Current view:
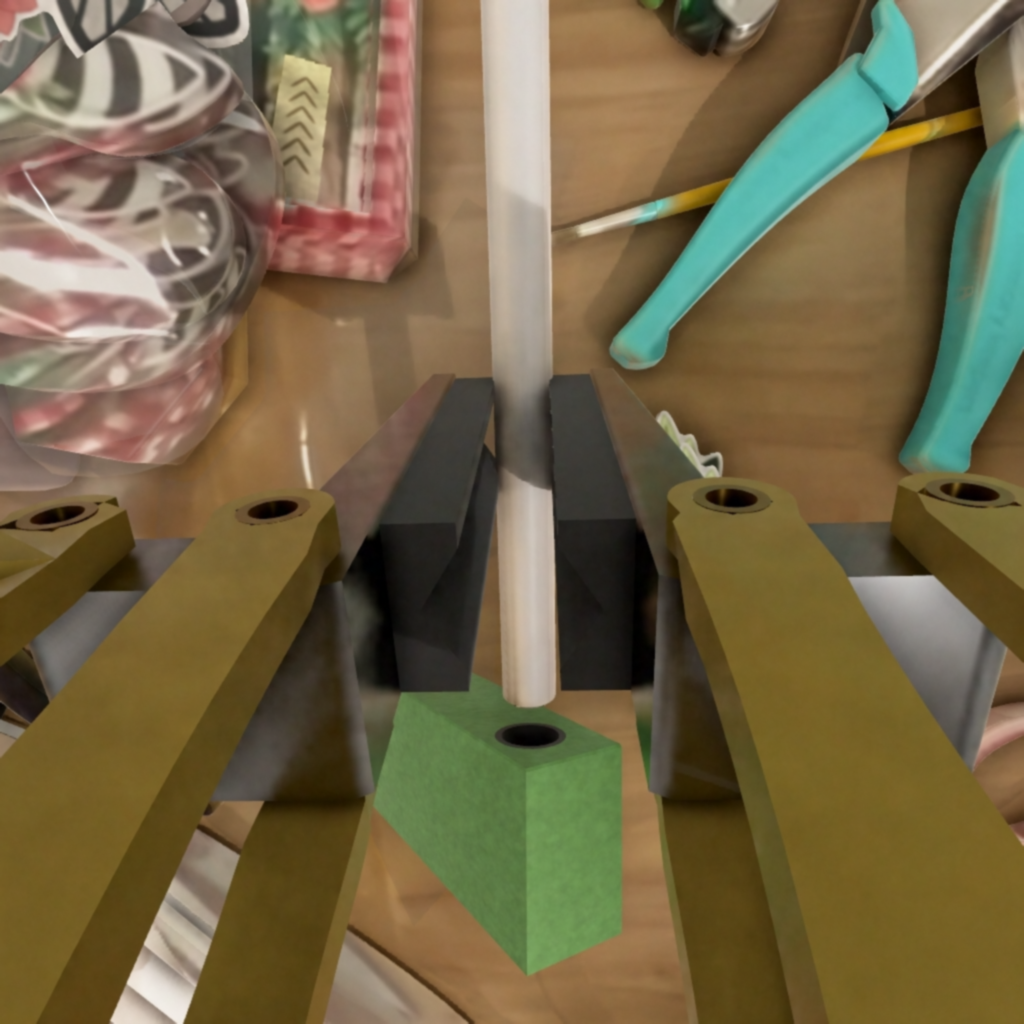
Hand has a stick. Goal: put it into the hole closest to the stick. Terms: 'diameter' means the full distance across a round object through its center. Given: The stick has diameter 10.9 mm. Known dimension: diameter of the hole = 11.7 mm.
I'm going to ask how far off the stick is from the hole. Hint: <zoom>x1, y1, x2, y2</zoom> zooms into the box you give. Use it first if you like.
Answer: <zoom>390, 480, 680, 770</zoom>
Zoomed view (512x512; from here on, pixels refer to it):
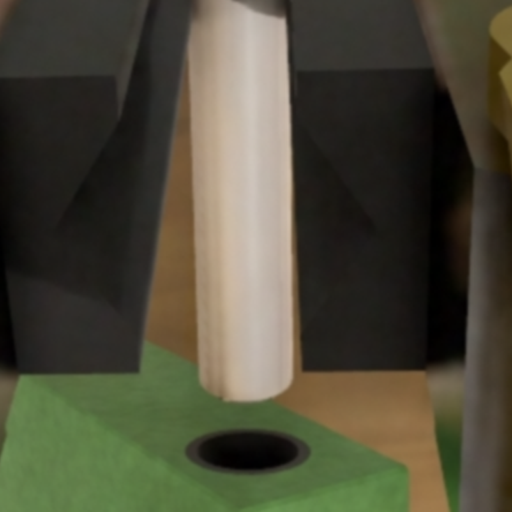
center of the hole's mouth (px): [247, 450]
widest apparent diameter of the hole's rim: 102 px
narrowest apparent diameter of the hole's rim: 37 px
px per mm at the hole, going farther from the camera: 3.2
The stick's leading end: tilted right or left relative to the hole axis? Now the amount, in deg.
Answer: 1 degree right
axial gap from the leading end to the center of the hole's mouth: 6.8 mm
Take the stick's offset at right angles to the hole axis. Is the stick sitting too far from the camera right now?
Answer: Yes
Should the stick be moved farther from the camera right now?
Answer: No
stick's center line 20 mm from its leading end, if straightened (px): [245, 212]
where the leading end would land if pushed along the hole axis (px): [246, 438]
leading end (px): [246, 381]
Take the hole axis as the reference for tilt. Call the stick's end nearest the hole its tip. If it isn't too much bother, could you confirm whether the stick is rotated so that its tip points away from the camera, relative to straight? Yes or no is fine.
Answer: Yes
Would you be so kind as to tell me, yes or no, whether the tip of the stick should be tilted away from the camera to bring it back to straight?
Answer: No
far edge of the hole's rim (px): [247, 432]
